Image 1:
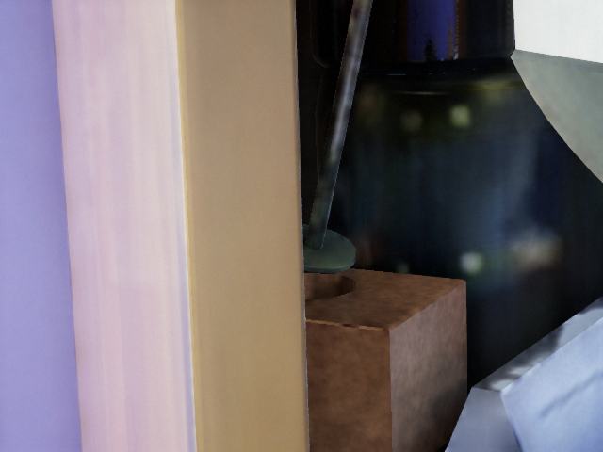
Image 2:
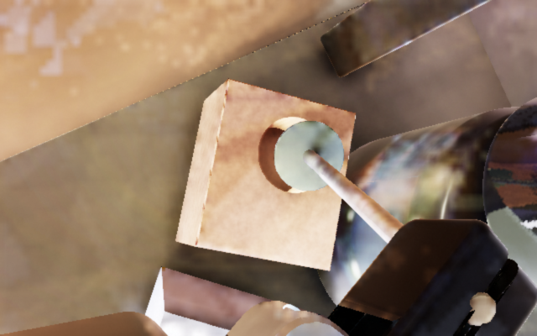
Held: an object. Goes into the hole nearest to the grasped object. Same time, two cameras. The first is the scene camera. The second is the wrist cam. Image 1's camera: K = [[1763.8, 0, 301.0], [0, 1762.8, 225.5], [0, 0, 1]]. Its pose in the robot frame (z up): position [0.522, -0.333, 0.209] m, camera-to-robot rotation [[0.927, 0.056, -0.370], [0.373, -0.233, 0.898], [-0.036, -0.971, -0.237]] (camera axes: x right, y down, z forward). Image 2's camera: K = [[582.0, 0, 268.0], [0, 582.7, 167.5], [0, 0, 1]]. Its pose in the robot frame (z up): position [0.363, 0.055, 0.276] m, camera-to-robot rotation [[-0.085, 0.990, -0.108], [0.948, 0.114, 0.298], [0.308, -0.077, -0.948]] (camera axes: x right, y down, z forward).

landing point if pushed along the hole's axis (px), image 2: (298, 158)
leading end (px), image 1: (312, 251)
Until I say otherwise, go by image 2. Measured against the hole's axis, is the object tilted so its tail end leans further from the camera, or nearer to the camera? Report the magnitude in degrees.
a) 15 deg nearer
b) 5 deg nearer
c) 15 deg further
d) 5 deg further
a
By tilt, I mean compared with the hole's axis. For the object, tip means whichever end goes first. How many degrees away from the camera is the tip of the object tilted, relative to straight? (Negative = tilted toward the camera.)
15°
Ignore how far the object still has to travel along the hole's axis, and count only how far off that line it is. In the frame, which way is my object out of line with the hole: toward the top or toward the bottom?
bottom
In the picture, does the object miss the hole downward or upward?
It misses downward in the picture.
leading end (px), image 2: (308, 155)
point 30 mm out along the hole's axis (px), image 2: (325, 145)
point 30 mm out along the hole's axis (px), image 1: (304, 186)
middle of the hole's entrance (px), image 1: (308, 286)
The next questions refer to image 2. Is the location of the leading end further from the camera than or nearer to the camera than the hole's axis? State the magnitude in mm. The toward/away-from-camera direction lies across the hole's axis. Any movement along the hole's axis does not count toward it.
1.3 mm further
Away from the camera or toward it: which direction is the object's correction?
Toward the camera.
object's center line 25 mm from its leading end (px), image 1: (328, 176)
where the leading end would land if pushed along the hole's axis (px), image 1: (313, 284)
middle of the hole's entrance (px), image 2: (294, 154)
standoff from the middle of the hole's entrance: 10.1 mm
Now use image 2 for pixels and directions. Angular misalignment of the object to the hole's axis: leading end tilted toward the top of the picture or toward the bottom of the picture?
up
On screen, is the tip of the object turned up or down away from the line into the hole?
up
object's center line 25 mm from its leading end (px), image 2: (323, 168)
